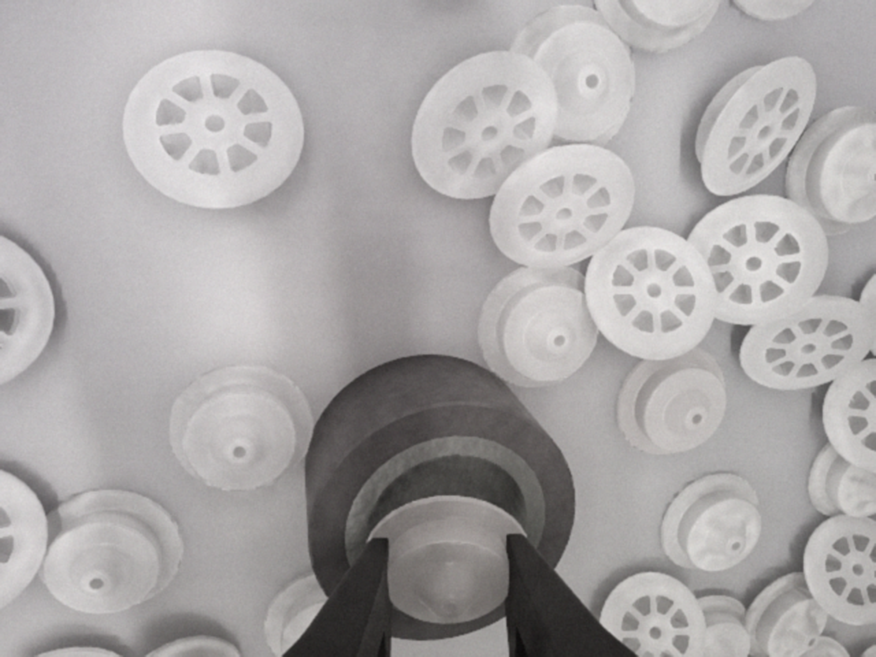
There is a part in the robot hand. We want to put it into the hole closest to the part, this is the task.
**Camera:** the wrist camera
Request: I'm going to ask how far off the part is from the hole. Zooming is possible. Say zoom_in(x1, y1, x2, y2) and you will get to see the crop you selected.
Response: zoom_in(260, 347, 570, 657)
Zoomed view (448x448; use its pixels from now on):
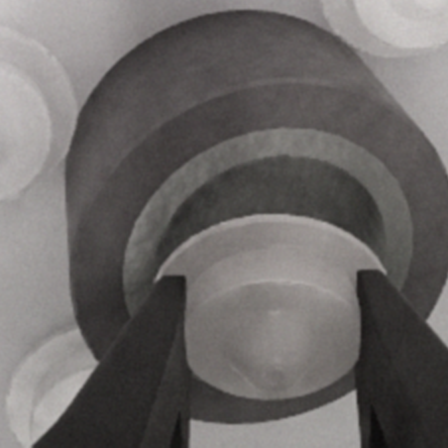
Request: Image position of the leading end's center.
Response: (270, 292)
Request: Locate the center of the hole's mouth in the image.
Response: (272, 263)
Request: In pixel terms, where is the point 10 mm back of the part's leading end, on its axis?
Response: (273, 365)
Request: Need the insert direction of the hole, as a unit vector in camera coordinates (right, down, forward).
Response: [-0.22, -0.29, 0.93]
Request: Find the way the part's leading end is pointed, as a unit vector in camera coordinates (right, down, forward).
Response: [-0.02, -0.52, 0.85]
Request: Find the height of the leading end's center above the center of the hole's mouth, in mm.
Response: 7.9
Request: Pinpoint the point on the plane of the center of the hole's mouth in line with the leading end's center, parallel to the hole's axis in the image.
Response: (256, 254)
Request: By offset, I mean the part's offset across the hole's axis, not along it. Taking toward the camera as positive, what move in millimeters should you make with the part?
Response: -2.2 mm
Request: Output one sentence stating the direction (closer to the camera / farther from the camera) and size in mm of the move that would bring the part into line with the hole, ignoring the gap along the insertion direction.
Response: Move it 2.2 mm farther from the camera.
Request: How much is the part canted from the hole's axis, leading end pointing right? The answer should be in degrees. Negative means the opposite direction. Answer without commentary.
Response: +15
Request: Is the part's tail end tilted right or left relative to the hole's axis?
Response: Left
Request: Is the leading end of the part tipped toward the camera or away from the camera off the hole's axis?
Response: Toward
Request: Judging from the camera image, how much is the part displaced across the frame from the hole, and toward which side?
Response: 1.5 mm toward the left
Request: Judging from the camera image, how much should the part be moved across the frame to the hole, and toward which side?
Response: 1.5 mm toward the right
